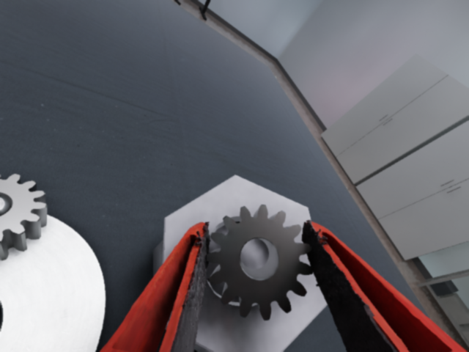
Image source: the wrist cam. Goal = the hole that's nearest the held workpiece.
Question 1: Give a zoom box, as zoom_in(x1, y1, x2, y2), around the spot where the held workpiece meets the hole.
zoom_in(170, 182, 340, 352)
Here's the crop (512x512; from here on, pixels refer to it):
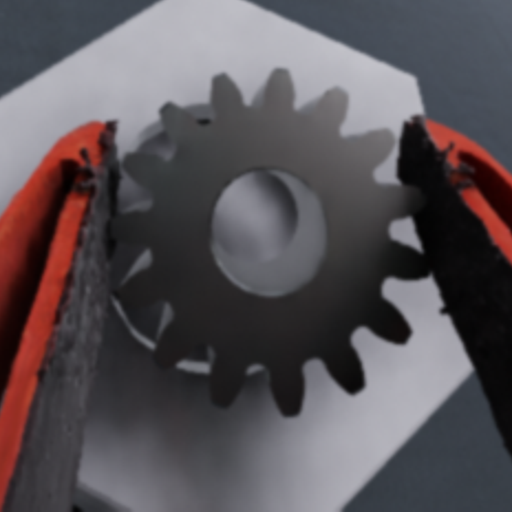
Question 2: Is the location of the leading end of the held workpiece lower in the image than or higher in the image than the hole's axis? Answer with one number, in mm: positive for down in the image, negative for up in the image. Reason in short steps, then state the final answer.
Leading end at [253, 214], hole at [224, 226]
Gap along the axis ≈ 6.1 mm
Pushed straight in, it lands at [246, 217]
Its miss has a component of 9.6 px up in the image
Scale that way ≈ 6.02 px/mm
Offset = 9.6 / 6.02 = 1.6 mm
Answer: -1.6
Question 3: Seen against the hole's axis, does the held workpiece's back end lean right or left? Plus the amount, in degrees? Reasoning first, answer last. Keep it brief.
Leading end at [253, 214]
20 mm back along its center line: [264, 225]
If it were straight, that would be at [279, 202]
The difference has a component of 15.0 px left
At about 7.05 px/mm, that's 15.0 / 7.05 = 2.1 mm
Its back end leans asin(2.1 / 20) = 6° that way, so its leading end points right
Answer: left, 6°
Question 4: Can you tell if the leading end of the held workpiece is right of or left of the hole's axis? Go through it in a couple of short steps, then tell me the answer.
Leading end at [253, 214], hole at [224, 226]
Gap along the axis ≈ 6.1 mm
Pushed straight in, it lands at [246, 217]
Its miss has a component of 22.3 px right
Scale that way ≈ 5.56 px/mm
Offset = 22.3 / 5.56 = 4.0 mm
Answer: right
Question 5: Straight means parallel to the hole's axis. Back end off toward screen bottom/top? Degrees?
Toward screen bottom, 9°
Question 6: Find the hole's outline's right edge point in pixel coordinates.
[348, 227]
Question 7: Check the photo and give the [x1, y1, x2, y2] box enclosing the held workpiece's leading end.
[130, 89, 377, 353]
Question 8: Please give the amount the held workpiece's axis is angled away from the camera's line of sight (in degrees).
6°
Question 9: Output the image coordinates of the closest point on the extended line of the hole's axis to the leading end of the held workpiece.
[230, 224]
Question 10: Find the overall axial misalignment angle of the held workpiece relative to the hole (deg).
11°
